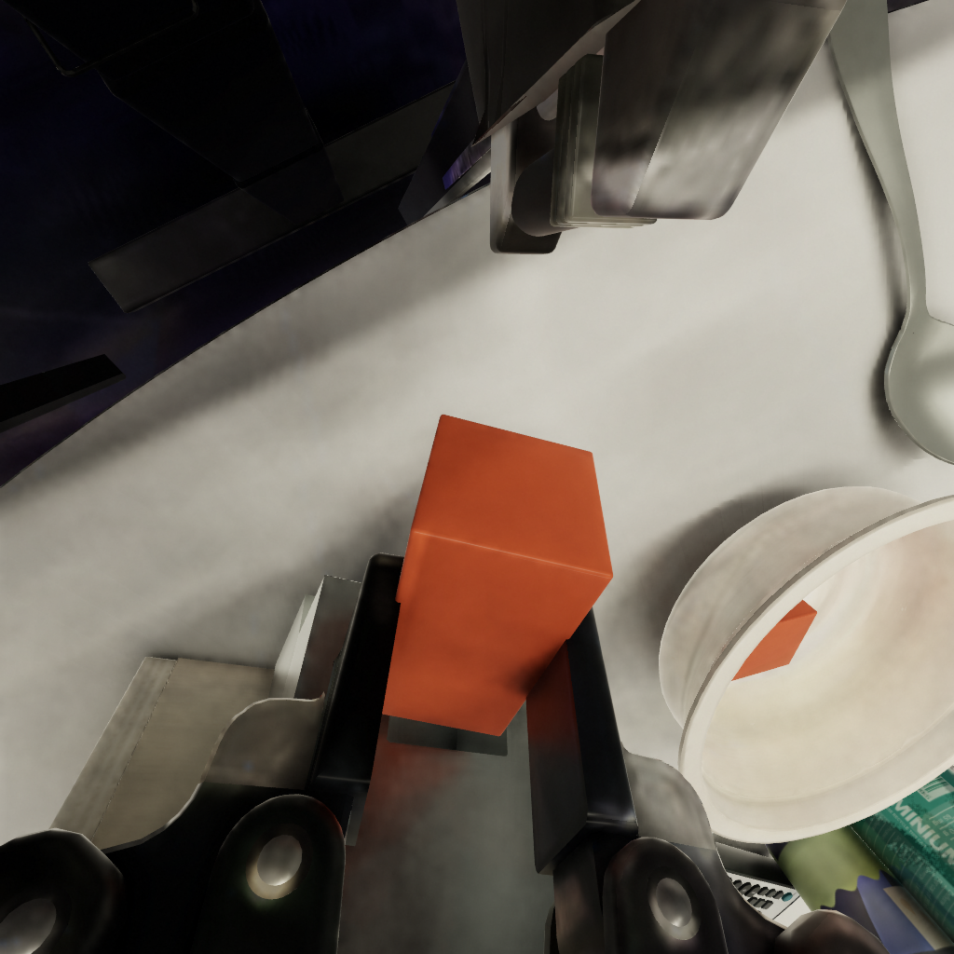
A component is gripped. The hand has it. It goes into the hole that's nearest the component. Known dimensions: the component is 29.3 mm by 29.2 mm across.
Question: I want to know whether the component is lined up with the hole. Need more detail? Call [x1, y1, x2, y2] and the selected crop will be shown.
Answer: [210, 400, 700, 890]
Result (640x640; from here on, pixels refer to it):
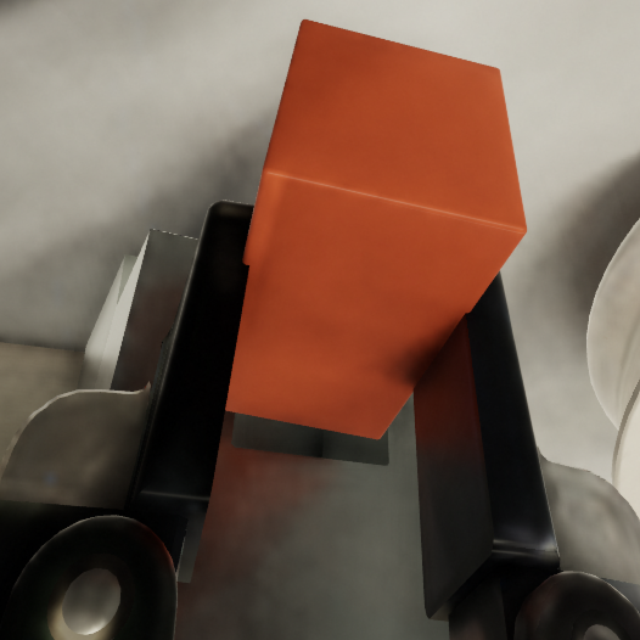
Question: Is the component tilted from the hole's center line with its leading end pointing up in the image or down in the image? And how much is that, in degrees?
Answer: Down, 5°
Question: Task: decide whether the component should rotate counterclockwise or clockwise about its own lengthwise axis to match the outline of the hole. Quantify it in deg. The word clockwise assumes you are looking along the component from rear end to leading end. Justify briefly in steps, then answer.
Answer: Across its leading end, its midline runs from [229, 326] to [383, 358]
Matched to the hole, that would run from [228, 335] to [383, 349]
So it's rolled about 7° clockwise
Answer: Counterclockwise, 7°
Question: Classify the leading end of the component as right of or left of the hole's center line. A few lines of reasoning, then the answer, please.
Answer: Leading end at [307, 342], hole at [316, 368]
Gap along the axis ≈ 7.0 mm
Pushed straight in, it lands at [293, 355]
Its miss has a component of 23.7 px left
Scale that way ≈ 4.92 px/mm
Offset = 23.7 / 4.92 = 4.8 mm
Answer: Left
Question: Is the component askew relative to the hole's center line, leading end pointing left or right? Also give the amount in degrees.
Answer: Right, 11°
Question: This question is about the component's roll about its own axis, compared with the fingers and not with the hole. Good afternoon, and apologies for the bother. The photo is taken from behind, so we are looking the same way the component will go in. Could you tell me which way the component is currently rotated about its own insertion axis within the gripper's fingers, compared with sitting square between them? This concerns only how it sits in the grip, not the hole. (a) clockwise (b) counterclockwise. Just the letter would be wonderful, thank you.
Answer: a
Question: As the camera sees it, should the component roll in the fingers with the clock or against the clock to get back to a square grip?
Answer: against the clock
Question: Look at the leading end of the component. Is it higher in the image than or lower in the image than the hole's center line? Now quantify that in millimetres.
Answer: Higher, 1.7 mm
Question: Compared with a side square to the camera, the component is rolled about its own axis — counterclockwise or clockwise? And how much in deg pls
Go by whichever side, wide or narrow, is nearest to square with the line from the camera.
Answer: Counterclockwise, 13°
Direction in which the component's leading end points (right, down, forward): [-0.24, 0.73, 0.64]
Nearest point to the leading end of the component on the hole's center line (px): [331, 356]
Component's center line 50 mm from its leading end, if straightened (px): [453, 205]
